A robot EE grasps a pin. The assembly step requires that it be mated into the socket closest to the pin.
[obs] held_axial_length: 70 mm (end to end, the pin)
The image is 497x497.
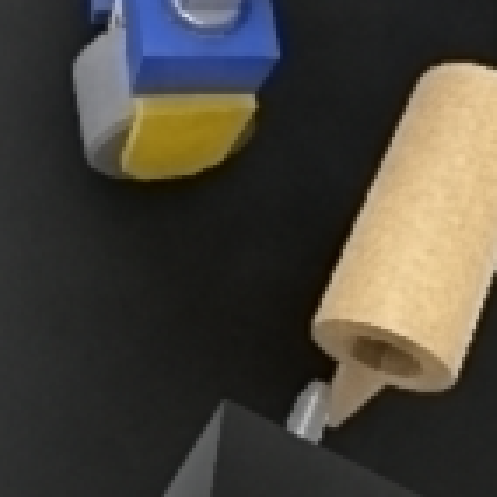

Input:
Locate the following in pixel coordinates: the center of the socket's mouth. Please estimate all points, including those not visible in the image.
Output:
(382, 356)

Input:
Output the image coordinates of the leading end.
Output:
(322, 385)

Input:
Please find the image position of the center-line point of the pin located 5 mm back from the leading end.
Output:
(312, 410)

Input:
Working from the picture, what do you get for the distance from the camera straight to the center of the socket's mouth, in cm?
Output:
13.8 cm

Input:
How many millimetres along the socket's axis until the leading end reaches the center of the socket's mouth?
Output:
9 mm

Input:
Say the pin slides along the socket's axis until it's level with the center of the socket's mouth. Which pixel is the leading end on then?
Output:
(340, 340)
